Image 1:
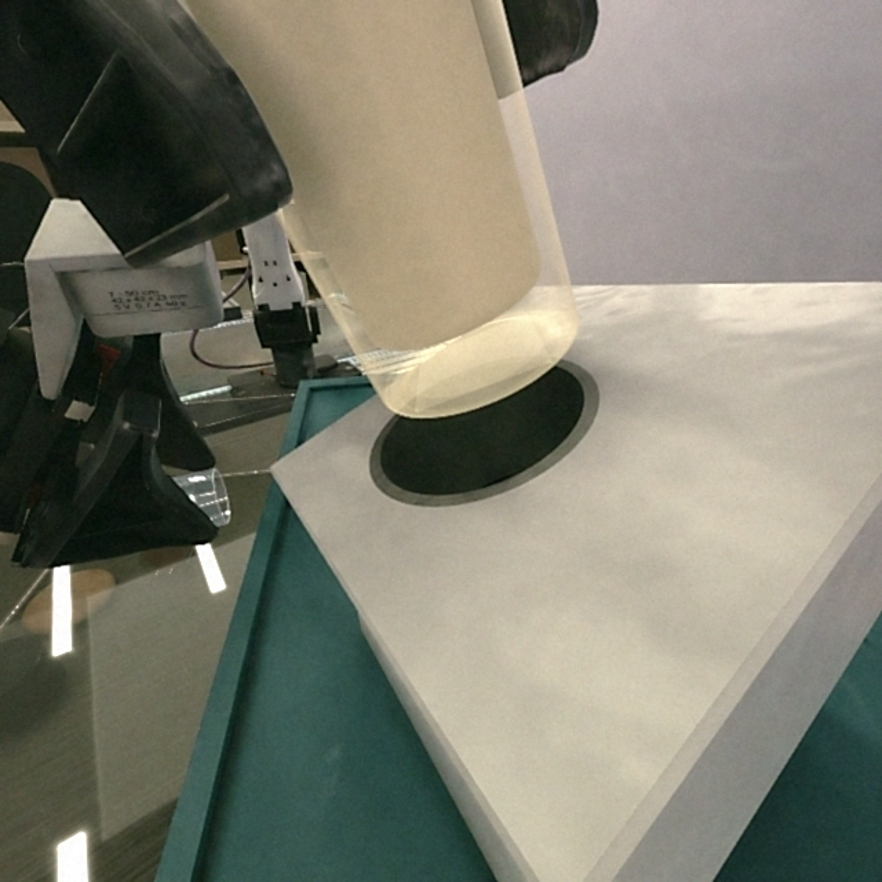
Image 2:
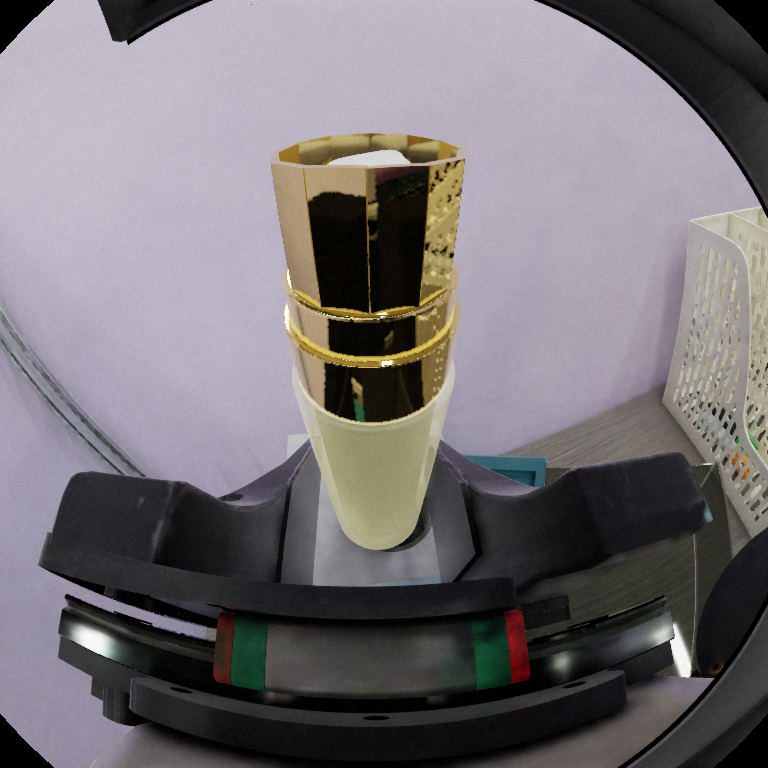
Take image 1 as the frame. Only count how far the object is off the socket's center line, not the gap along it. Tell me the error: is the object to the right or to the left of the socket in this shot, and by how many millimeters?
To the right, 5 millimeters
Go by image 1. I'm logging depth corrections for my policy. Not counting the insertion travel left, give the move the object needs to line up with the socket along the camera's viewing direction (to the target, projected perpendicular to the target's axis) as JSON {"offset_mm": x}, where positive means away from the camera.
{"offset_mm": -7}
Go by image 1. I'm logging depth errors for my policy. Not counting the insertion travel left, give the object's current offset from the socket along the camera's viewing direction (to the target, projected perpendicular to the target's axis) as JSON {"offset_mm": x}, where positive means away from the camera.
{"offset_mm": 7}
